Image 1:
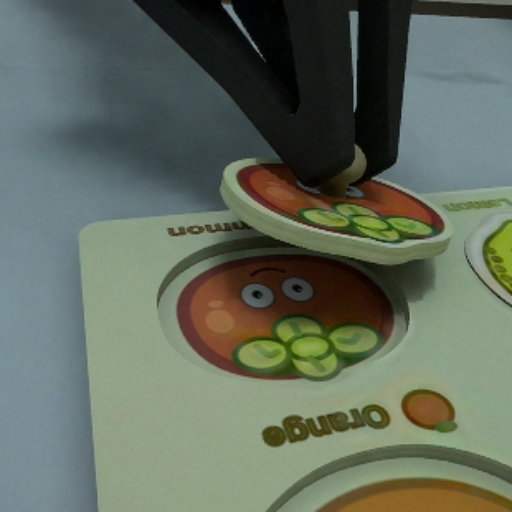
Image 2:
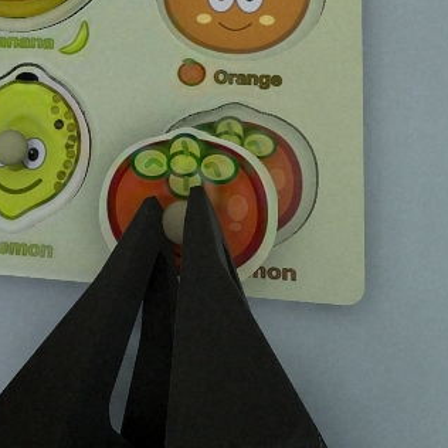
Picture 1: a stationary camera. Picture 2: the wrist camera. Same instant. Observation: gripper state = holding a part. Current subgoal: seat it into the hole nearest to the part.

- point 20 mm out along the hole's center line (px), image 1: x=295, y=219
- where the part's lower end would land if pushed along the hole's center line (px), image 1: x=328, y=261
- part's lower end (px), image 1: x=337, y=212
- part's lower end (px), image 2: x=186, y=207
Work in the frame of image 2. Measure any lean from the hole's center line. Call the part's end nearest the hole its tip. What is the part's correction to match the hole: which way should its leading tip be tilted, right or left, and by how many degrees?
Left, 11.3 degrees
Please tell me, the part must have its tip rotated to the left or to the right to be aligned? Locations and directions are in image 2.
To the left.
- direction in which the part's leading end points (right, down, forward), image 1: [-0.24, 0.90, 0.36]
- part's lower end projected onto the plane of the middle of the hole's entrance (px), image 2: x=187, y=207
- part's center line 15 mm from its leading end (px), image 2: x=174, y=214
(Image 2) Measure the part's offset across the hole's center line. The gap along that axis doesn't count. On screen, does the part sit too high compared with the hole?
No
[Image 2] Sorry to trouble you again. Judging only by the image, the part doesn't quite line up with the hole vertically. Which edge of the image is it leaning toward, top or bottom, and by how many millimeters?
Bottom, 9 mm
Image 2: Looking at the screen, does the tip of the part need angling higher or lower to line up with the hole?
Lower
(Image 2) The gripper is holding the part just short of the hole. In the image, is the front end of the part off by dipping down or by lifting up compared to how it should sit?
up
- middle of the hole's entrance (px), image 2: x=232, y=178
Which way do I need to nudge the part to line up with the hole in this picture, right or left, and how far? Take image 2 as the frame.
Right, 15 mm
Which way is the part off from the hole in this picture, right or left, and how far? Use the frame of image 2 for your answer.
Left, 15 mm
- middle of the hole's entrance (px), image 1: x=285, y=297
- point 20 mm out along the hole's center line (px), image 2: x=237, y=174
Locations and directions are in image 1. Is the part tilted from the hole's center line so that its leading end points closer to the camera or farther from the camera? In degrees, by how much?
closer, 11.0 deg
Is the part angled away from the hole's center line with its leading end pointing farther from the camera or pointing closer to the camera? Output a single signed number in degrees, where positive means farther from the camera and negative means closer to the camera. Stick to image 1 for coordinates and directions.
-11.0
